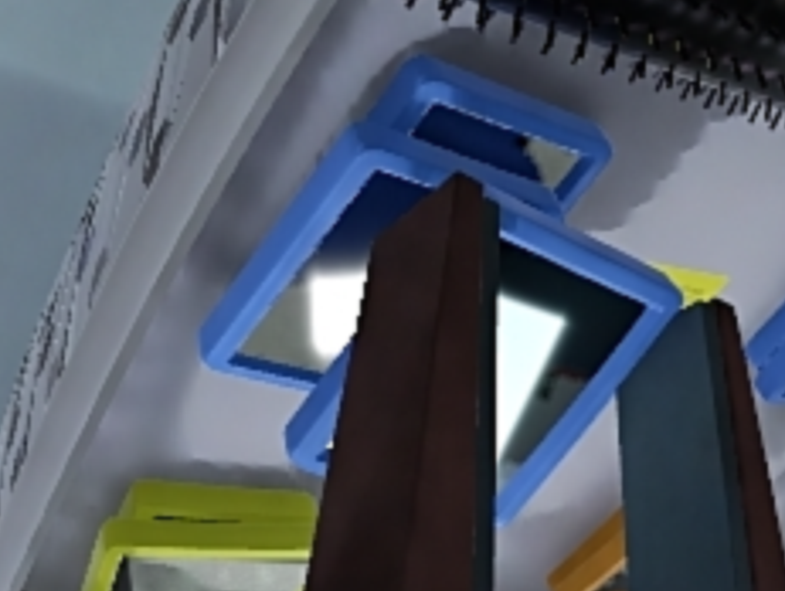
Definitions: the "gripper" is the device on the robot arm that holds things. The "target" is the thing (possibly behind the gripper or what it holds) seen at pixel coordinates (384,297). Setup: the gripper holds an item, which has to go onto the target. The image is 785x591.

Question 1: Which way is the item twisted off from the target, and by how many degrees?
Clockwise, 2°
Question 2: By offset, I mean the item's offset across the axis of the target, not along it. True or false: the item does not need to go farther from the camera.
True
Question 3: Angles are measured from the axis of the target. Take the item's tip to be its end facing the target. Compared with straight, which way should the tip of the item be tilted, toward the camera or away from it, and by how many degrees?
Toward the camera, 16°
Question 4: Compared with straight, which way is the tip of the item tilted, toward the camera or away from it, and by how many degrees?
Away from the camera, 16°
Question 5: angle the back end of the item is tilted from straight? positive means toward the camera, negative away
+16°
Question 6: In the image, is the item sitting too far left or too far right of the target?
Right
